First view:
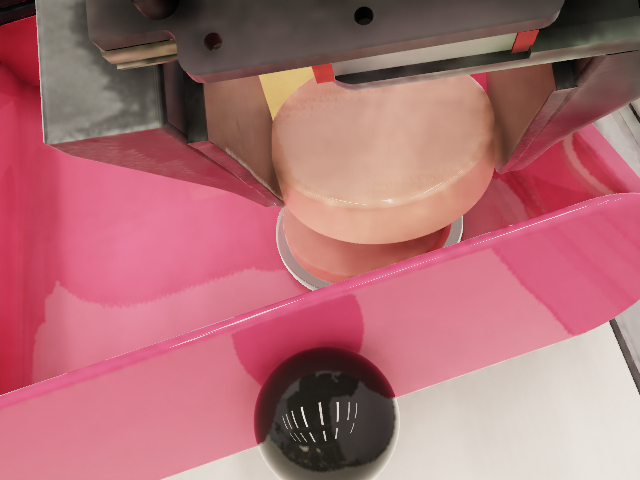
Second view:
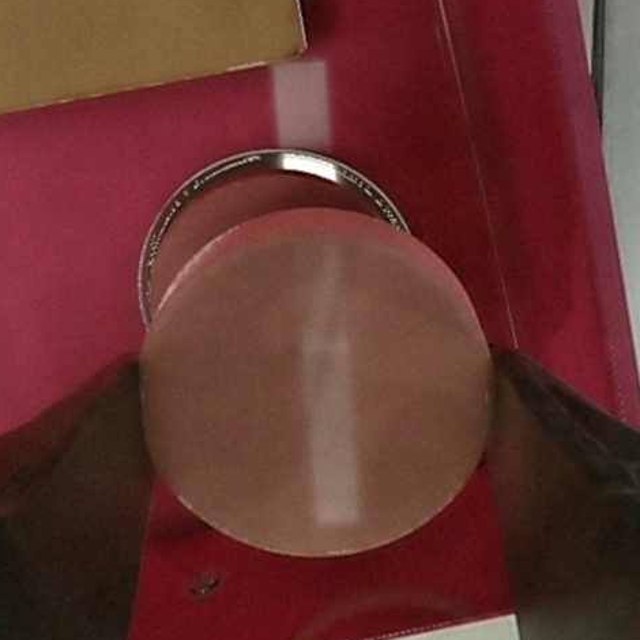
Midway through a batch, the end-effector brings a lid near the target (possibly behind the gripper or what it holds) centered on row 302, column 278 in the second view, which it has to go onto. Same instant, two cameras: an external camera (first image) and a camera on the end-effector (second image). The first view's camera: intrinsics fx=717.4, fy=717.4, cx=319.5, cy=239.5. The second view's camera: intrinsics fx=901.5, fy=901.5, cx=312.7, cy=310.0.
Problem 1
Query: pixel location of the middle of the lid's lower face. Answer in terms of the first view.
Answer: (383, 161)
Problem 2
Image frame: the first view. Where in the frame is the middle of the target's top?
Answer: (365, 207)
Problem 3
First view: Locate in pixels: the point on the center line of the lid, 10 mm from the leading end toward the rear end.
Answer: (379, 131)
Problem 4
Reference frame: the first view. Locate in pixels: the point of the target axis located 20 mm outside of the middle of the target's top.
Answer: (356, 156)
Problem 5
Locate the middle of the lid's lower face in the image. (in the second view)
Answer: (315, 371)
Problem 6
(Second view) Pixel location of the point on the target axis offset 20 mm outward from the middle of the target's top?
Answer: (272, 341)
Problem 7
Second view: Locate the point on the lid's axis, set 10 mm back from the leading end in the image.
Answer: (315, 397)
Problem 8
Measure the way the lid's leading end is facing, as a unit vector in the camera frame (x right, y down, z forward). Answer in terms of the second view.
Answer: [0.02, -0.34, 0.94]
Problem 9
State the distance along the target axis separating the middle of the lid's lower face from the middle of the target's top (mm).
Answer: 21.5
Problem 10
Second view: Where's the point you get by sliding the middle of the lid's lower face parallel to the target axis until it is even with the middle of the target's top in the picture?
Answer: (316, 325)
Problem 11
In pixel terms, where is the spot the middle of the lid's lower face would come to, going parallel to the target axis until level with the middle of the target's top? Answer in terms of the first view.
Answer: (391, 216)
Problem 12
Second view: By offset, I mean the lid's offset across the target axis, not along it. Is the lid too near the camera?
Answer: No
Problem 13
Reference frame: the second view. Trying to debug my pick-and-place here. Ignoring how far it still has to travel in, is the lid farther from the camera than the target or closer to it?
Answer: Farther
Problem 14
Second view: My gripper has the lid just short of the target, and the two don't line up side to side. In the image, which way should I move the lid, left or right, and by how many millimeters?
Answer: Left, 7.5 mm
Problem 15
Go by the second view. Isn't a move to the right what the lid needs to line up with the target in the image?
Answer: No
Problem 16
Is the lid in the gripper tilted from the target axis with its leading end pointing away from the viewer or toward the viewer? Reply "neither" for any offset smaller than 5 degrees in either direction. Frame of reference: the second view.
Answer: neither
